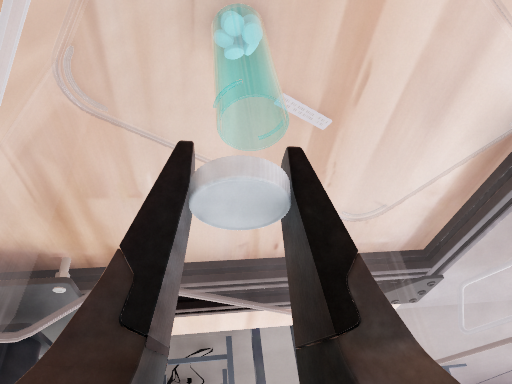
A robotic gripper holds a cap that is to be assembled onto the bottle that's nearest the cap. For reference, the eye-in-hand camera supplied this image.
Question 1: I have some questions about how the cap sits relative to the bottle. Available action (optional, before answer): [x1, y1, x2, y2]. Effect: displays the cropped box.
[140, 40, 350, 250]
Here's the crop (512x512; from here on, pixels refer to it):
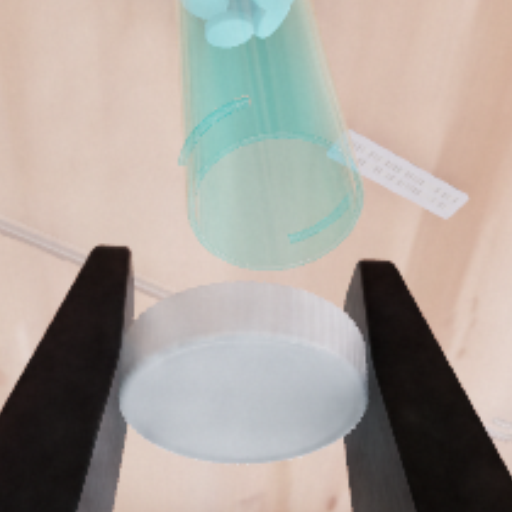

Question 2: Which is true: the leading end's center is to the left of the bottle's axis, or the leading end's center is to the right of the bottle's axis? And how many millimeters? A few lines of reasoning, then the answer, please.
Leading end at (243, 356), bottle at (276, 207)
Gap along the axis ≈ 24.6 mm
Pushed straight on, it lands at (227, 208)
Its miss has a component of 48.8 px to the left
Scale that way ≈ 7.86 px/mm
Offset = 48.8 / 7.86 = 6.2 mm
Answer: Left, 6.2 mm

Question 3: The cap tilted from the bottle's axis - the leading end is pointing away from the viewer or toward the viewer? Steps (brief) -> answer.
If it were straight, the cap would be seen about 50° from end-on
It's seen about 55° from end-on
Its rear end leans 55 - 50 = 5° away from the viewer, so its leading end points toward the viewer
Answer: Toward

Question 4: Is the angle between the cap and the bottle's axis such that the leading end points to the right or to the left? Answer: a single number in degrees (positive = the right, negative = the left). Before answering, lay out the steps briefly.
Leading end at (243, 356)
10 mm back along its center line: (244, 436)
If it were straight, that would be at (252, 431)
The difference has a component of 8.8 px to the left
At about 9.79 px/mm, that's 8.8 / 9.79 = 0.9 mm
Its rear end leans asin(0.9 / 10) = 5° that way, so its leading end points to the right
Answer: 5
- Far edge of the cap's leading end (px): (256, 417)
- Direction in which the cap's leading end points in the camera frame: [-0.03, -0.83, 0.56]
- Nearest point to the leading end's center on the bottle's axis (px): (300, 354)
